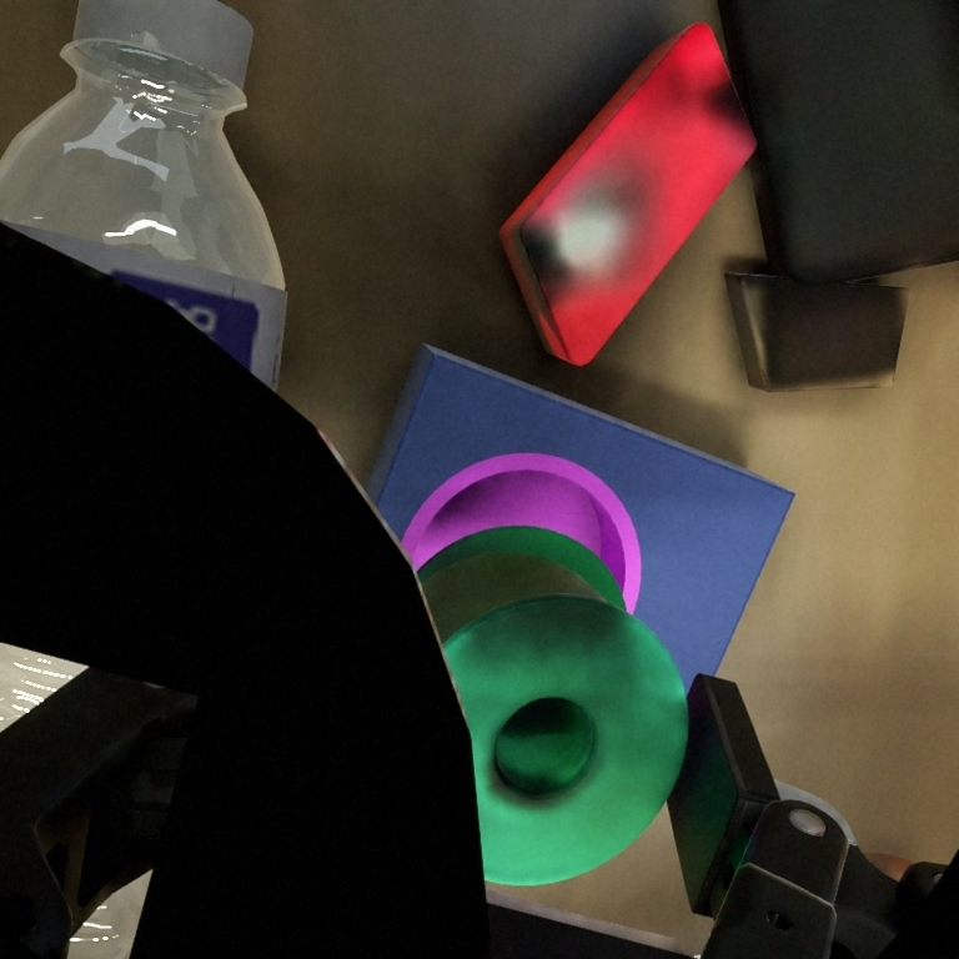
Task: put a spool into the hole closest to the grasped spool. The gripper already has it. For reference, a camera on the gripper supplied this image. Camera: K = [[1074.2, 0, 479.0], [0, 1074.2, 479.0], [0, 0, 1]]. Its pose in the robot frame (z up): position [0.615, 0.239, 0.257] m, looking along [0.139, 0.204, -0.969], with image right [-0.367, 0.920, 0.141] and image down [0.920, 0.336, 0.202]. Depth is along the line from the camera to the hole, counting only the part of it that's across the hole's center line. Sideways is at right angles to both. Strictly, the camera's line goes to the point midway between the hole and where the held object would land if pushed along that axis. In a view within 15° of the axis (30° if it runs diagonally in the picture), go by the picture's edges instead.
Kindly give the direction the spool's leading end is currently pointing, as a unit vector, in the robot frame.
[-0.06, -0.05, -1.00]
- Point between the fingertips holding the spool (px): (536, 666)
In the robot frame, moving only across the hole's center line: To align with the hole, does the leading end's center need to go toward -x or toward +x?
-x
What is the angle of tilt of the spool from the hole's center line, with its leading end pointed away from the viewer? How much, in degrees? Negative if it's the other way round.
-4.2
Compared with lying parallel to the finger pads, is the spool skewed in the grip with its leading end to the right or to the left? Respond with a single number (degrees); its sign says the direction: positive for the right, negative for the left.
-11.5
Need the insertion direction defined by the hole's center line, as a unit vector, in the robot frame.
[0.00, 0.00, -1.00]
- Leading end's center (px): (506, 648)
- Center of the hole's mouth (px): (517, 581)
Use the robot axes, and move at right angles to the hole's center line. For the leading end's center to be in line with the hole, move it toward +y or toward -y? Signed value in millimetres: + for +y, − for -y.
7
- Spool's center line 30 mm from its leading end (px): (541, 725)
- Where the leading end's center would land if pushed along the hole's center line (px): (479, 591)
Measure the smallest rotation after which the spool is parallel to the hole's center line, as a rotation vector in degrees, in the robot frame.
[3, -3, 0]
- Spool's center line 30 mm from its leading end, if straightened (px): (537, 713)
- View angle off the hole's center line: 20.0°
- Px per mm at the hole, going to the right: 4.5
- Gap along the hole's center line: 36 mm
